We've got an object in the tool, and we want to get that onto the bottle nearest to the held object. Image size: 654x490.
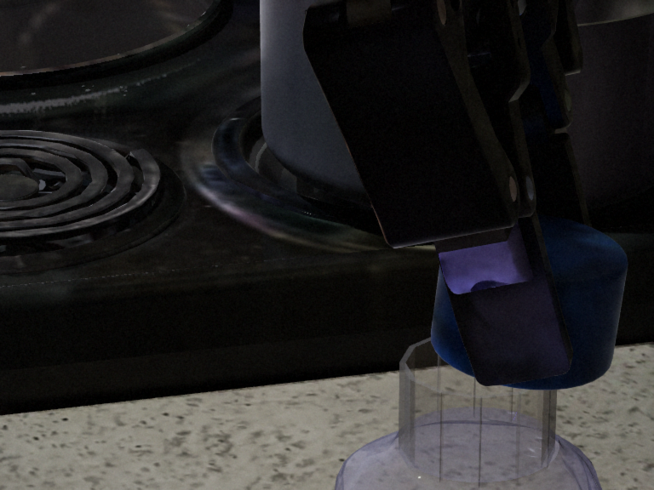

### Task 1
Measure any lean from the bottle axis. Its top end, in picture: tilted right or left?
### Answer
right
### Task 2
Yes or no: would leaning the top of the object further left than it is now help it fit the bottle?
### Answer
yes
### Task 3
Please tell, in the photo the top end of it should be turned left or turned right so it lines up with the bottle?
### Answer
left
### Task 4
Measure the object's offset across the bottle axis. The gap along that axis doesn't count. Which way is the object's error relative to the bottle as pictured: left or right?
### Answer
Right
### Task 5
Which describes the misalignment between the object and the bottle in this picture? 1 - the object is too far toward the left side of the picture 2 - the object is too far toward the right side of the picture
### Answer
2
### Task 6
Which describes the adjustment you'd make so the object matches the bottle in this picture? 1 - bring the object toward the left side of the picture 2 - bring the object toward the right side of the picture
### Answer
1
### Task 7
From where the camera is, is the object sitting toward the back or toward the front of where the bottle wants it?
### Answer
back
